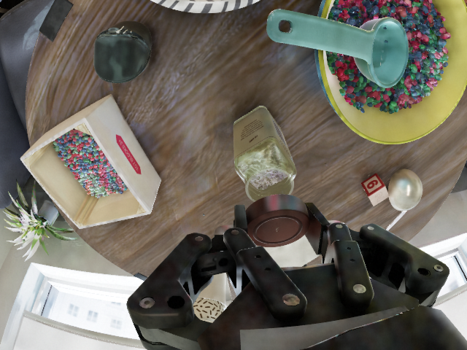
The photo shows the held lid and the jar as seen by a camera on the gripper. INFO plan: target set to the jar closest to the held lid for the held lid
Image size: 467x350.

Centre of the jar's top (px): (270, 187)
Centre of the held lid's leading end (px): (275, 215)
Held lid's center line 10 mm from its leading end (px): (277, 227)
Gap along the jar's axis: 29.4 mm
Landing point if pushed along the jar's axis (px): (269, 187)

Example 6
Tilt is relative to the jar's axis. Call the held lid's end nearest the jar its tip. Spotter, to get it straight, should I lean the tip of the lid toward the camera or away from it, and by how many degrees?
Away from the camera, 5°

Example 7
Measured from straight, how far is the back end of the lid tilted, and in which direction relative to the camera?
5°, away from the camera

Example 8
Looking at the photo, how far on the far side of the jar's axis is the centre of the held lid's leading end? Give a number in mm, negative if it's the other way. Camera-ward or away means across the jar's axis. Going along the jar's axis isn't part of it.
-0.1
